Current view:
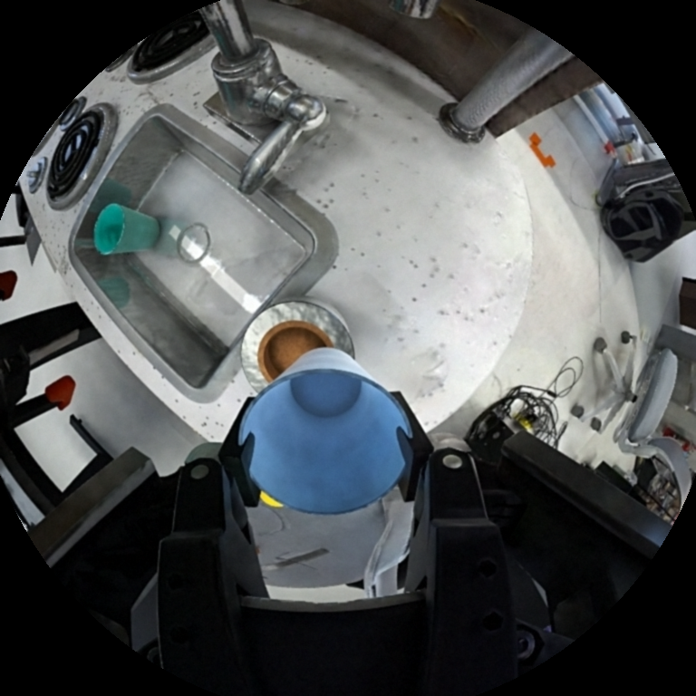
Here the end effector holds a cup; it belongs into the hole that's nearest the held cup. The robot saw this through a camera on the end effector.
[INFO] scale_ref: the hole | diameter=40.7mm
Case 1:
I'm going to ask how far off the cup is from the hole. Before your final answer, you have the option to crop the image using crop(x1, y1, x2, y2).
crop(170, 290, 450, 570)
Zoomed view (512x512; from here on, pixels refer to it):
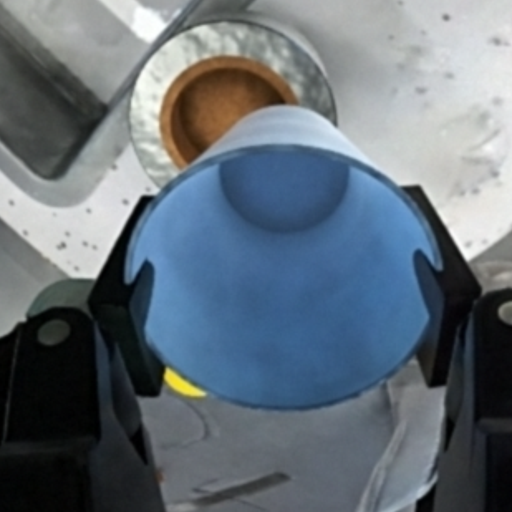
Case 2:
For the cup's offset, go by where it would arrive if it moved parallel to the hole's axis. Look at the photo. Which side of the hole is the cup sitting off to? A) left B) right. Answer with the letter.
B
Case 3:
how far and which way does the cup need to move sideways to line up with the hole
19 mm left
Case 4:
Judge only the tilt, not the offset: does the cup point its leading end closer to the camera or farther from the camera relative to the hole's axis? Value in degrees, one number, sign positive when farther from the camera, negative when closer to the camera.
7.5
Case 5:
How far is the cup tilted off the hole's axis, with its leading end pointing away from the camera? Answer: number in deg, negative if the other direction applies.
7.5
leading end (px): (284, 171)
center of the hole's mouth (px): (229, 128)
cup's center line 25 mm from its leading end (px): (284, 202)
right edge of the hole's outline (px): (290, 139)
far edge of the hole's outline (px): (221, 182)
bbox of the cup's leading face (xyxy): [216, 104, 350, 232]
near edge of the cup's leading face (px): (297, 105)
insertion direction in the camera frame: [-0.07, -0.29, 0.96]
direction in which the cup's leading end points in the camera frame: [-0.08, -0.16, 0.98]
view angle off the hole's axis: 20.6 deg
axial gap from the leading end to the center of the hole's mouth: 25 mm
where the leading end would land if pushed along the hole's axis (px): (285, 139)
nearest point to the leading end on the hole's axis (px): (219, 157)
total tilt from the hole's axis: 7.6 deg
